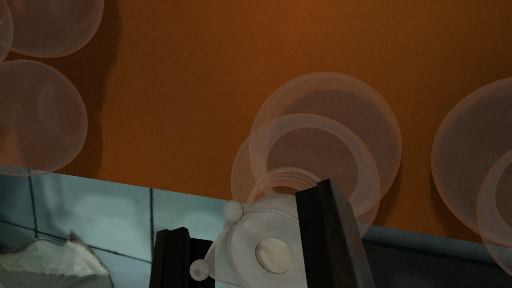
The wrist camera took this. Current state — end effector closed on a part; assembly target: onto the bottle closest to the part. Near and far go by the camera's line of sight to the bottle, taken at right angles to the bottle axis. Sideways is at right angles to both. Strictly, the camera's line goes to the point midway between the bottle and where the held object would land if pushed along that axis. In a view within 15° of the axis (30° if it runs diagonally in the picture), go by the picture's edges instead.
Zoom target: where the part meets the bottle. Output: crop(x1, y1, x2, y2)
crop(200, 98, 390, 288)
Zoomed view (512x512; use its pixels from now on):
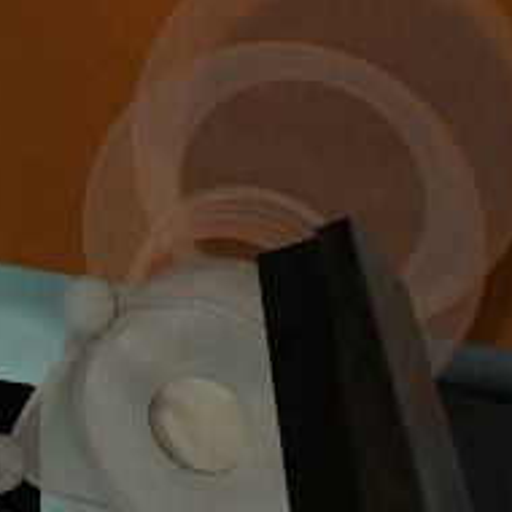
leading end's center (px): [228, 378]
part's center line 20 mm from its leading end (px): [187, 443]
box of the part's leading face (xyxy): [111, 257, 357, 495]
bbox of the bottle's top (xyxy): [121, 227, 344, 436]
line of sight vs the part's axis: 30°
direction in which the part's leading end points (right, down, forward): [0.34, -0.20, 0.92]
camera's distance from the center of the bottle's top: 16.8 cm
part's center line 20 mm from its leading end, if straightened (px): [193, 455]
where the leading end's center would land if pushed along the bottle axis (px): [241, 353]
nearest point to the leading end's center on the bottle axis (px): [216, 360]
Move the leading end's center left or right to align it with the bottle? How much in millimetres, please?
3 mm left
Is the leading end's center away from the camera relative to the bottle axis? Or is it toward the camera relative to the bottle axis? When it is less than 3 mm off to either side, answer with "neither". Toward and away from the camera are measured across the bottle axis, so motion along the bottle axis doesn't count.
neither
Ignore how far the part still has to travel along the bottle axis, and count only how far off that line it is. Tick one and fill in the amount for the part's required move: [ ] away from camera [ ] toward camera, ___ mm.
Toward camera, 2 mm
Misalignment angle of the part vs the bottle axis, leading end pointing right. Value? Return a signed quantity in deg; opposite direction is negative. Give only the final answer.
+4
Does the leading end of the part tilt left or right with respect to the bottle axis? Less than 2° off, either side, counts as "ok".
right
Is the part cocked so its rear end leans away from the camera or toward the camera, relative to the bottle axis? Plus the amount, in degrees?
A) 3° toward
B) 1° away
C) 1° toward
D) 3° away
A
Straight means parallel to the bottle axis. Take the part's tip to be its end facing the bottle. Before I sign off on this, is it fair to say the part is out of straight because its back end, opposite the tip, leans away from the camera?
No
